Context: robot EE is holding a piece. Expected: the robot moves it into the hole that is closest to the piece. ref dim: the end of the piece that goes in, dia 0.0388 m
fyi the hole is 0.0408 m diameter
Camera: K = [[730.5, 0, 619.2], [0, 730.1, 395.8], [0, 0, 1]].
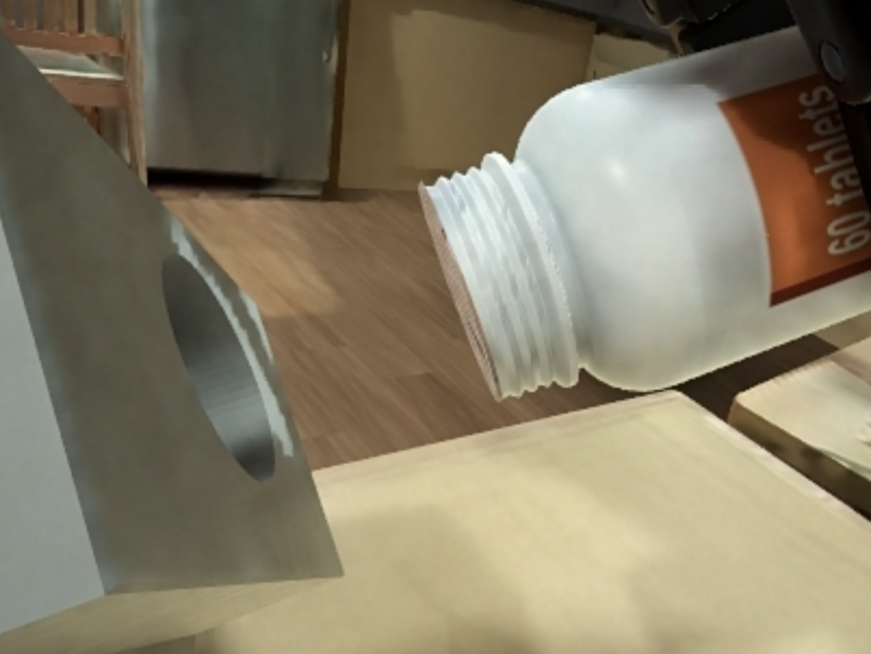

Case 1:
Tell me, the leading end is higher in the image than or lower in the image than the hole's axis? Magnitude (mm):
0.0 mm
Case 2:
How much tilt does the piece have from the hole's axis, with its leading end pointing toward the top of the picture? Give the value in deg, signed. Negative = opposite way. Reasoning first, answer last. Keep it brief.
Leading end at (458, 296)
50 mm back along its center line: (734, 205)
If it were straight, that would be at (734, 210)
The difference has a component of 4.8 px toward the top of the picture
At about 5.84 px/mm, that's 4.8 / 5.84 = 0.8 mm
Its tail end leans asin(0.8 / 50) = 1° that way, so its leading end points toward the bottom of the picture
So: -1
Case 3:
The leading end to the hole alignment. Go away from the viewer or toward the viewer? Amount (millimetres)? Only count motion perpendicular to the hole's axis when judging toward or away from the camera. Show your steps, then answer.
Leading end at (458, 296), hole at (224, 369)
Gap along the axis ≈ 39.9 mm
Pushed straight in, it lands at (196, 378)
Its miss has a component of 29.0 px toward the viewer
Scale that way ≈ 1.67 px/mm
Offset = 29.0 / 1.67 = 17.4 mm
So: 17.4 mm away
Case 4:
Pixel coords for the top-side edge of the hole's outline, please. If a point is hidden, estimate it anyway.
(175, 252)
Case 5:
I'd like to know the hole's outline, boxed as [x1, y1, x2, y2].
[161, 252, 274, 482]
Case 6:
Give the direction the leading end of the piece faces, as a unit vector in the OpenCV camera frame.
[-0.91, 0.35, -0.22]
